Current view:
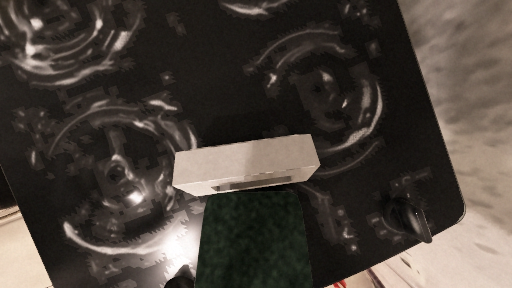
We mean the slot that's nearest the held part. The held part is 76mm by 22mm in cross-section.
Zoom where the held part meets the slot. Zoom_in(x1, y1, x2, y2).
zoom_in(140, 78, 350, 288)
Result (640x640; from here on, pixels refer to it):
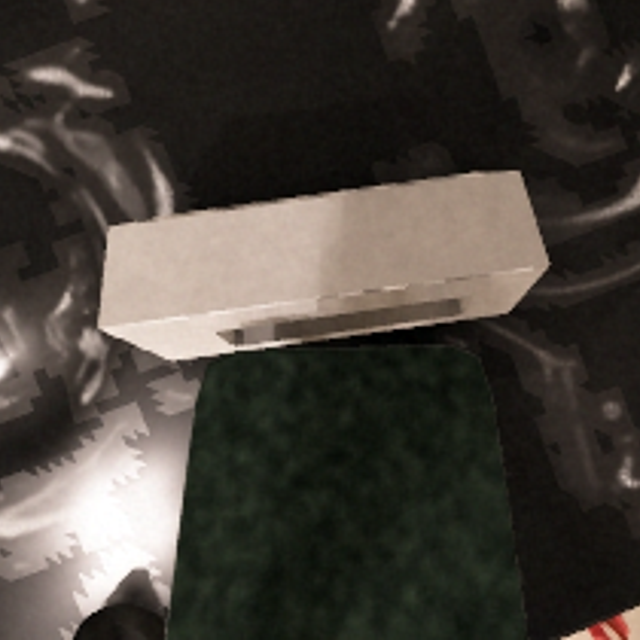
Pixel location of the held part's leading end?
(344,352)
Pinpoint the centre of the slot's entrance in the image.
(346,322)
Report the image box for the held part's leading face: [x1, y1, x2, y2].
[228, 342, 457, 362]
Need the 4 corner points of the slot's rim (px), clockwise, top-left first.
(212,332), (474,295), (463,314), (234,347)
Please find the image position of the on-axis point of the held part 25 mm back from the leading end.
(345,452)
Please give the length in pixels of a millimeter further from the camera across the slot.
0.8
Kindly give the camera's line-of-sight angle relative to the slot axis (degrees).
76
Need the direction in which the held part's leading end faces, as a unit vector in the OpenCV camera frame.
[-0.02, -0.88, 0.48]
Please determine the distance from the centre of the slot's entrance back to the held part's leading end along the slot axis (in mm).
11
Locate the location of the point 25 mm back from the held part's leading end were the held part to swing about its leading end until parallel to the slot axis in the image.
(355,451)
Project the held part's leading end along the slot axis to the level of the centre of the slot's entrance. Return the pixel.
(339,314)
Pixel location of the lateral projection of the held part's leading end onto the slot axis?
(351,359)
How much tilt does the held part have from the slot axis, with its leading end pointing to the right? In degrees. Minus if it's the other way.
6
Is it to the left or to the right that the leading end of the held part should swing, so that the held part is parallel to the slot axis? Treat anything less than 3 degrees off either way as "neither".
left
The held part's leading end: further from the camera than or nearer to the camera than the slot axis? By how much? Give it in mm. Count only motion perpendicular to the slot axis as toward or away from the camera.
Unclear from this view: probably between 23 mm nearer and 7 mm nearer. A closer look or another angle would help.
